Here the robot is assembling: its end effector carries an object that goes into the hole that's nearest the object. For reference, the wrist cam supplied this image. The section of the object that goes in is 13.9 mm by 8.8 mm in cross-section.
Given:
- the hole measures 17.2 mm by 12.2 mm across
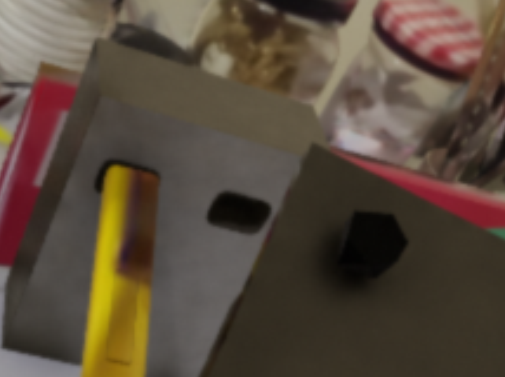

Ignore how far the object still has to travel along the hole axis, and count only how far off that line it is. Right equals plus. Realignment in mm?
-1.4 mm
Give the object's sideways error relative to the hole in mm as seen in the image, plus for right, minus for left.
+1.4 mm
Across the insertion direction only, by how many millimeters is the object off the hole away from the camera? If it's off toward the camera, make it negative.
-8.5 mm
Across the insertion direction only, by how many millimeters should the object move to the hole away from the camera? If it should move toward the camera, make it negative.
+8.5 mm
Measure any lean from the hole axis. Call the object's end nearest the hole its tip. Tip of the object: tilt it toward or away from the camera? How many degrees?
Away, 12°
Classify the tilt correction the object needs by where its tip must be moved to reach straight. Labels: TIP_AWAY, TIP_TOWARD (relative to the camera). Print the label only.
TIP_AWAY
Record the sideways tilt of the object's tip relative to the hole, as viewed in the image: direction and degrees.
Right, 8°
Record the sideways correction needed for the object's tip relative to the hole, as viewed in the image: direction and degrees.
Left, 8°
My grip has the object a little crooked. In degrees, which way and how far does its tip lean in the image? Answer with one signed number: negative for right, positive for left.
-8°
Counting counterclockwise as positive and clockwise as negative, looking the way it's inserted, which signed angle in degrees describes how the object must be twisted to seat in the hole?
-5°
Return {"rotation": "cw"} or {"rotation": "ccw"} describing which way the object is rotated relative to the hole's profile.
{"rotation": "ccw"}
